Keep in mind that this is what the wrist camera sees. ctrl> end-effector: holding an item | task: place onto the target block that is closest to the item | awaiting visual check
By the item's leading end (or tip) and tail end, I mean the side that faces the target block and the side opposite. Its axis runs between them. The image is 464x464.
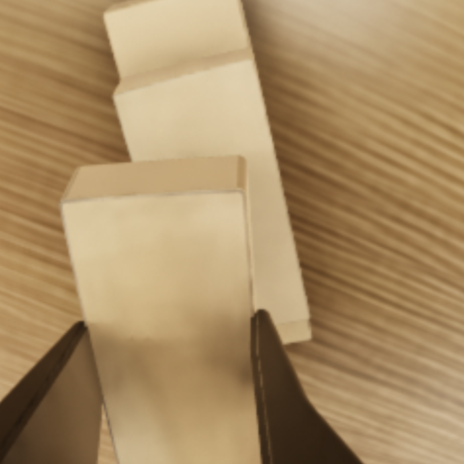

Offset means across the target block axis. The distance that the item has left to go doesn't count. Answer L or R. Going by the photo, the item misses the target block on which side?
L

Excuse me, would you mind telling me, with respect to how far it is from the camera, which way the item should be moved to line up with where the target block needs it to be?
Nearer the camera

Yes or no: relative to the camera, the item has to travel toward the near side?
Yes

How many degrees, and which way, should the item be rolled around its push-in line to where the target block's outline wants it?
9° counterclockwise.

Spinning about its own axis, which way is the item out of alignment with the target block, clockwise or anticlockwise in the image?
It's out clockwise.

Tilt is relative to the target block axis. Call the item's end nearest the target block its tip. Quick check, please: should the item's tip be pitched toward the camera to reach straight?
No

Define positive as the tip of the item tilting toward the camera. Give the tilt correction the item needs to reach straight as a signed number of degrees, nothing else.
-3
